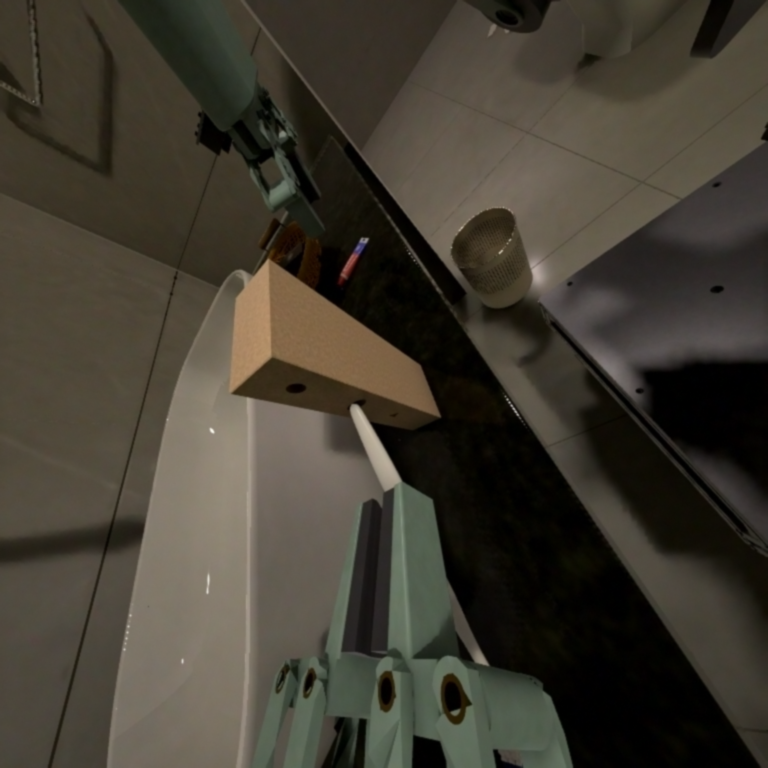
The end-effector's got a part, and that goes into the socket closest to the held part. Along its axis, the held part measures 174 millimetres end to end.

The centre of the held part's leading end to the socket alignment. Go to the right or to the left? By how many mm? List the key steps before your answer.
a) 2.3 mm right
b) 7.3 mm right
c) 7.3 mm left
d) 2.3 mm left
Leading end at (352, 404), socket at (356, 405)
Gap along the axis ≈ 1.0 mm
Pushed straight in, it lands at (352, 402)
Its miss has a component of 4.1 px to the left
Scale that way ≈ 1.76 px/mm
Offset = 4.1 / 1.76 = 2.3 mm
Answer: a
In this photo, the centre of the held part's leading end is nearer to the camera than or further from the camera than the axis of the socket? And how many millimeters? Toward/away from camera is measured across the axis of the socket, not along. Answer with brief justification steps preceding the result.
Leading end at (352, 404), socket at (356, 405)
Gap along the axis ≈ 1.0 mm
Pushed straight in, it lands at (352, 402)
Its miss has a component of 3.1 px nearer to the camera
Scale that way ≈ 0.72 px/mm
Offset = 3.1 / 0.72 = 4.3 mm
Answer: Nearer, 4.3 mm
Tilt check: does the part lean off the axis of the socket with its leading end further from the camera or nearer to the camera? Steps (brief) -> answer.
If it were straight, the part would be seen about 66° from end-on
It's seen about 79° from end-on
Its tail end leans 79 - 66 = 13° further from the camera, so its leading end points nearer to the camera
Answer: Nearer
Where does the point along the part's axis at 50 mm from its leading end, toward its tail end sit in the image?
(394, 489)
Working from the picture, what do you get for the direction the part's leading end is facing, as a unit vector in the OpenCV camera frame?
[-0.46, -0.86, 0.21]
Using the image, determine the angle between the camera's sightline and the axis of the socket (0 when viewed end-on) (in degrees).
66°
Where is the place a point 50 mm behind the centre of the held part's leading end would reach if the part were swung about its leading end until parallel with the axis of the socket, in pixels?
(372, 500)
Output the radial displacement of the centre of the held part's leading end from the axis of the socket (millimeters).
4.9 mm
